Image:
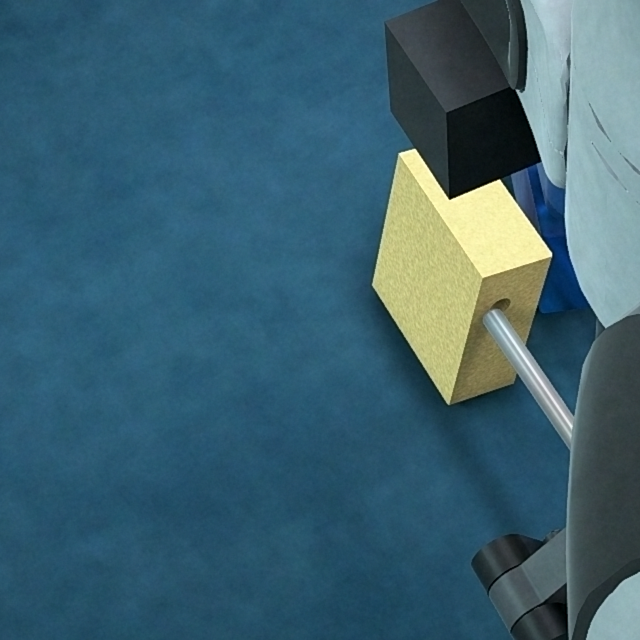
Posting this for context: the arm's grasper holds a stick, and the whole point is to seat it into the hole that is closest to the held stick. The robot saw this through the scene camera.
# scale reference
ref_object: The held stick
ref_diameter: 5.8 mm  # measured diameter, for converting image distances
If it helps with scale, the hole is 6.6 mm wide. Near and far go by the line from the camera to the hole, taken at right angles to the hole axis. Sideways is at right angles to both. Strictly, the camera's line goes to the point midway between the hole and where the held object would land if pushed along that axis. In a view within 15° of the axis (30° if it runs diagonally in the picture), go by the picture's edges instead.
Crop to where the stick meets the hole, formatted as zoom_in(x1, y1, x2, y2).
zoom_in(440, 270, 570, 400)
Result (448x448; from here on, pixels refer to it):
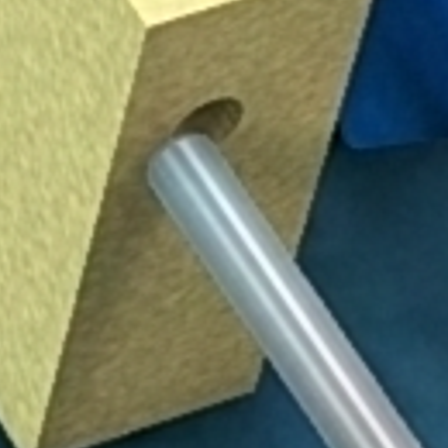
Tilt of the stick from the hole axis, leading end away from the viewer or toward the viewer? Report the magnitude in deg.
Away, 4 deg
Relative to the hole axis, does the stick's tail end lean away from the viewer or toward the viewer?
Toward
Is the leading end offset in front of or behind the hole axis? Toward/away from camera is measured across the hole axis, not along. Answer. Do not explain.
In front
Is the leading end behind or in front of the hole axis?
In front
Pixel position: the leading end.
[175, 155]
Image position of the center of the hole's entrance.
[206, 126]
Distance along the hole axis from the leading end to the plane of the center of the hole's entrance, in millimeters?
2.0 mm
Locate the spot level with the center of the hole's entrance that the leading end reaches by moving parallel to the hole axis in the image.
[163, 137]
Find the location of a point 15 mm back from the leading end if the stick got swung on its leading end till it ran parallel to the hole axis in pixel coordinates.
[269, 294]
